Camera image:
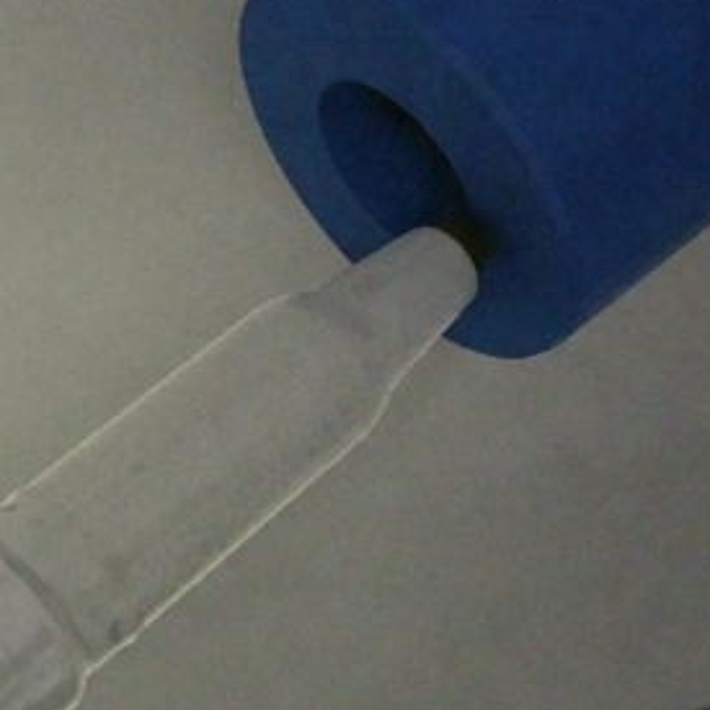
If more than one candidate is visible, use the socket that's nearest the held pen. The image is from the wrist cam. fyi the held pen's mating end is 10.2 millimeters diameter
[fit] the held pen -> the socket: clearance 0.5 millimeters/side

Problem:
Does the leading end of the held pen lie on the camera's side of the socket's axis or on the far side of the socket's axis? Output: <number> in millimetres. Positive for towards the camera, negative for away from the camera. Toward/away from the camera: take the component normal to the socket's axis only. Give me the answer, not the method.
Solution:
3.1

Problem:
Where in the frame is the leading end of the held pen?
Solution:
[477, 235]

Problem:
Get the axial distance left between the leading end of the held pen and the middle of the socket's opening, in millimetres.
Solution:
0.1

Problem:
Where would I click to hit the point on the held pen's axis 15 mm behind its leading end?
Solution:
[264, 410]

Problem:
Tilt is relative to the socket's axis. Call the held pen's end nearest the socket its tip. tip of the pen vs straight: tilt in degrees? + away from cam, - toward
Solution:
+8.5°

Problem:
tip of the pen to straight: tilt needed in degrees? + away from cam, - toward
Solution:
-8.5°

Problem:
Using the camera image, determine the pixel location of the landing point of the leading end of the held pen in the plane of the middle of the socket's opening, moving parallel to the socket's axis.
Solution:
[479, 234]

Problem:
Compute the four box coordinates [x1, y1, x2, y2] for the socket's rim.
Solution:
[318, 80, 474, 262]

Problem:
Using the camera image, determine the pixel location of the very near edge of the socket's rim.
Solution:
[433, 139]

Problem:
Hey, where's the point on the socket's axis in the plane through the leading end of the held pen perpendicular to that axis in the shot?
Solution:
[392, 173]

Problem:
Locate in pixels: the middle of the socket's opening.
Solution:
[394, 172]
